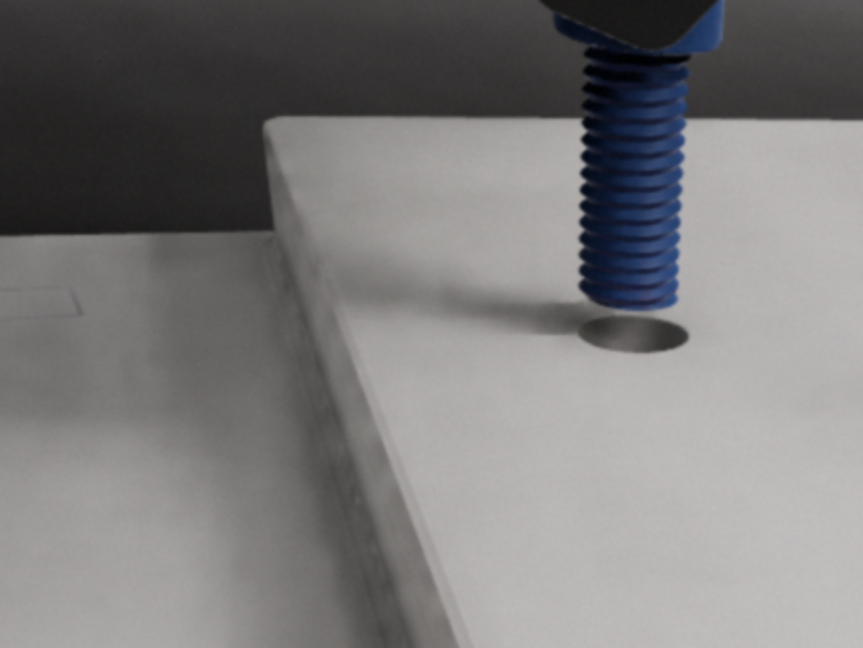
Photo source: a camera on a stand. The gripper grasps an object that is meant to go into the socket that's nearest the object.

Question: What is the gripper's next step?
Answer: It's lined up and straight, so push it straight in.
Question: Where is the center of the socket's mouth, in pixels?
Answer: (633, 332)
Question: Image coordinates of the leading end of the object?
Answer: (628, 295)
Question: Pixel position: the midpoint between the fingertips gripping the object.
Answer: (593, 14)
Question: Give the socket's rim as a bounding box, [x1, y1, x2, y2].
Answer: [578, 314, 687, 351]
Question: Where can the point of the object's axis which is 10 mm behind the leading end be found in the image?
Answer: (631, 174)
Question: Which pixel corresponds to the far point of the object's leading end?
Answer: (628, 280)
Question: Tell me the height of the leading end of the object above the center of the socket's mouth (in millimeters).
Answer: 3.0
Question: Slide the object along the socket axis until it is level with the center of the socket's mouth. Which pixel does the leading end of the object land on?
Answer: (628, 331)
